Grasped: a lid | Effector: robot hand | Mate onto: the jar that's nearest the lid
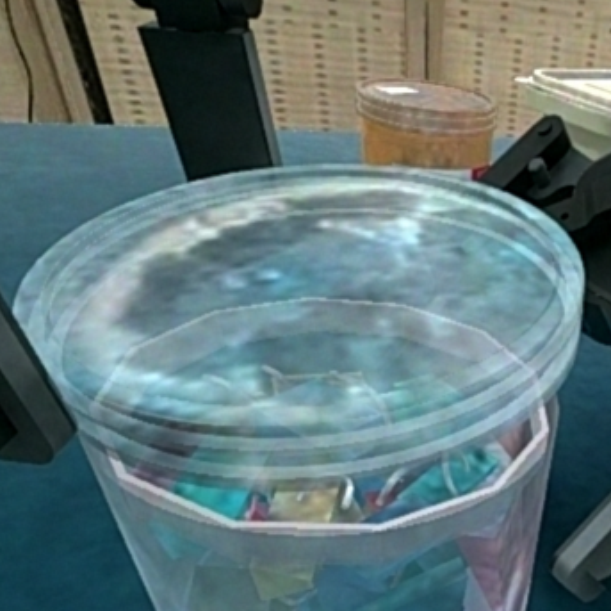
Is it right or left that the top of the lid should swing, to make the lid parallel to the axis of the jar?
Right
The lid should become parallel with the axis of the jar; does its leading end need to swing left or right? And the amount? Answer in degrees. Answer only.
6 deg left
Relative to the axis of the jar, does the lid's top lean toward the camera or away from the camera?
Toward
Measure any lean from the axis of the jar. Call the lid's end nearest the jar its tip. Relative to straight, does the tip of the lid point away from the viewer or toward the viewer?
away
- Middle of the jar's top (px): [337, 389]
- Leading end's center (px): [330, 321]
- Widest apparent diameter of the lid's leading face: 529 px
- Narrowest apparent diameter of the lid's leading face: 269 px
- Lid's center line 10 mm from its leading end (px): [319, 272]
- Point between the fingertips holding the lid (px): [166, 331]
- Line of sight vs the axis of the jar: 60 deg
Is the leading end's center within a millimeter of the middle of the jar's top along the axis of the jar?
No
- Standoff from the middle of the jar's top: 14.4 mm
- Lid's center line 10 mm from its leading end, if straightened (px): [325, 270]
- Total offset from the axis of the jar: 1.9 mm
